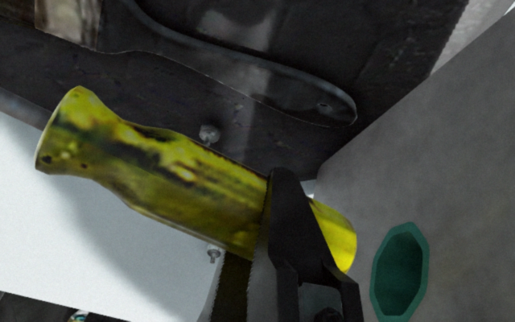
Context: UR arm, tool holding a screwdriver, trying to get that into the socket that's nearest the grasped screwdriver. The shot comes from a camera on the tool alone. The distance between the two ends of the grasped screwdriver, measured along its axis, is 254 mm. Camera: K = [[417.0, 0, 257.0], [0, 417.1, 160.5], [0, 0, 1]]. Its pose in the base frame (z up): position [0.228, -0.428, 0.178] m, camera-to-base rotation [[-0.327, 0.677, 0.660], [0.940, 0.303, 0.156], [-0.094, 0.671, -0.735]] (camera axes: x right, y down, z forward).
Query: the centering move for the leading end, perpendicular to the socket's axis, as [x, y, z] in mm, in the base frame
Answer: [2.7, 0.0, -2.1]

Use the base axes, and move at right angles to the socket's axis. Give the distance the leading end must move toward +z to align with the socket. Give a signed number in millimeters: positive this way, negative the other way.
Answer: -2.1

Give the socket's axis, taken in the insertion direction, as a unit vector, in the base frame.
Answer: [0.00, 1.00, 0.00]

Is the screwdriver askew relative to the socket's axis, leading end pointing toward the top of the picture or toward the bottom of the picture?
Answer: Down

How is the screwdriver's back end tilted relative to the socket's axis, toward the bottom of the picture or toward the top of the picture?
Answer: Up

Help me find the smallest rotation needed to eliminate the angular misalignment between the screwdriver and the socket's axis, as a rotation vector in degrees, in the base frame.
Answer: [-1, 0, 11]

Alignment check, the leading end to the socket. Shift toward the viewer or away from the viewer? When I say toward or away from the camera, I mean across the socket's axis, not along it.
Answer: Away

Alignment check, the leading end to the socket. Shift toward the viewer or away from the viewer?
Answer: Away

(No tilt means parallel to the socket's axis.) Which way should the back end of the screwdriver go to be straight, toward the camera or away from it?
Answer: Away from the camera, by 8°.

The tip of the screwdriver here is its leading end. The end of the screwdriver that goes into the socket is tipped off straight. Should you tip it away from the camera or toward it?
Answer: toward

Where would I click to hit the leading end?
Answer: (340, 256)

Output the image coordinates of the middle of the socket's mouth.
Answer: (396, 272)

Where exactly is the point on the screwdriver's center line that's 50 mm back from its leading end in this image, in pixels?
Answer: (187, 184)

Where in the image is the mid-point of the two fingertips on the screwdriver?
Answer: (263, 189)

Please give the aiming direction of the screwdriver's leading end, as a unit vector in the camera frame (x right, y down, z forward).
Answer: [0.86, 0.44, 0.26]

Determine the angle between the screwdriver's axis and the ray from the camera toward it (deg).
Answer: 59 degrees

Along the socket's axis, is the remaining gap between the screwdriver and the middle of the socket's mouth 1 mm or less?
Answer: No

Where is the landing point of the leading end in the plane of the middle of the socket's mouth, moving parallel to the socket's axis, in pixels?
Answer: (402, 274)

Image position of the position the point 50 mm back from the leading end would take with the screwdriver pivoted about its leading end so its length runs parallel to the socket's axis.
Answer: (176, 208)

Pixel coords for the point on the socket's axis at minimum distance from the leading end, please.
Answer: (336, 255)
